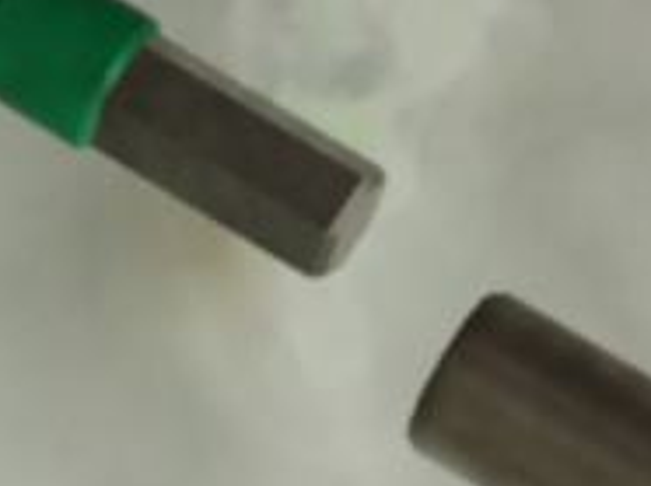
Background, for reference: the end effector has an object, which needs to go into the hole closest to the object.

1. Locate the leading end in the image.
[355, 228]

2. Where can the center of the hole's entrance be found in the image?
[451, 366]

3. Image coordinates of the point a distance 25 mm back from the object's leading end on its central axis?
[43, 41]

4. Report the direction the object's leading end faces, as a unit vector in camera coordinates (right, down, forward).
[0.85, 0.52, -0.12]

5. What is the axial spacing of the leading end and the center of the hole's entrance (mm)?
10.8 mm

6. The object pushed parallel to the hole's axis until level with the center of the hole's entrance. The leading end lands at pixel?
[492, 308]

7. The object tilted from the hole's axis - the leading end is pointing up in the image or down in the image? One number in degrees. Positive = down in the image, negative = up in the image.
1

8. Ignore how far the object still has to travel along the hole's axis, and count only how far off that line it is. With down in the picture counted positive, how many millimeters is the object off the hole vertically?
-4.8 mm

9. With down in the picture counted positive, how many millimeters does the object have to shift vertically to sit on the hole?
4.8 mm
